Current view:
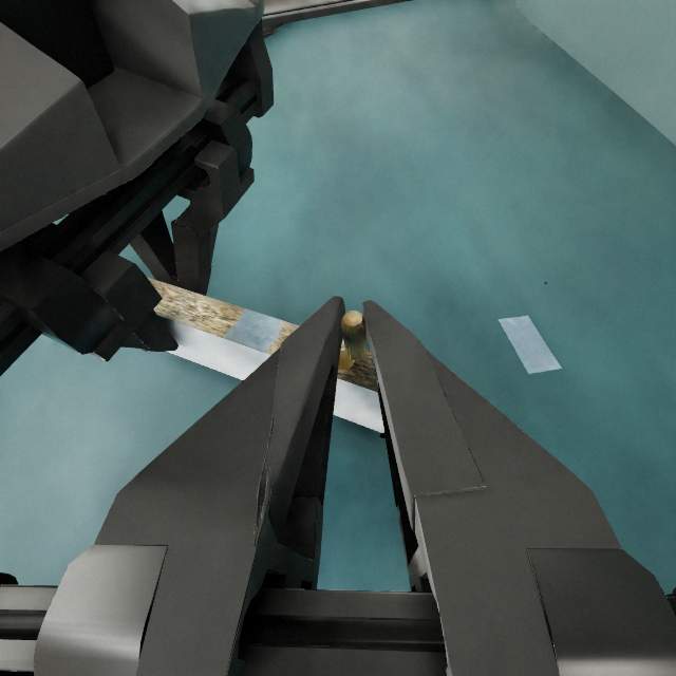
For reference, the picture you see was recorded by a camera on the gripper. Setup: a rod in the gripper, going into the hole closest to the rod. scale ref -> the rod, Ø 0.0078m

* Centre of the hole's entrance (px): [343, 360]
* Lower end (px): [356, 353]
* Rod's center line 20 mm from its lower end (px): [353, 325]
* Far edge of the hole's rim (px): [343, 350]
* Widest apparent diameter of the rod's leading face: 19 px
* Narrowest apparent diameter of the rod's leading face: 17 px
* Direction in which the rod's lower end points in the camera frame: [0.09, 0.50, 0.86]
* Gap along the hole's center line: 1.8 mm
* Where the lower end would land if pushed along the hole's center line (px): [356, 355]
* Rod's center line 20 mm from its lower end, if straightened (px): [354, 325]
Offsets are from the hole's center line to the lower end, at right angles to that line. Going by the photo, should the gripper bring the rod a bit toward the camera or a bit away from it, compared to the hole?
A bit toward the camera, 1.3 mm.
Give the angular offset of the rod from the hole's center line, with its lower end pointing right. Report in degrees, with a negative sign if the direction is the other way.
1
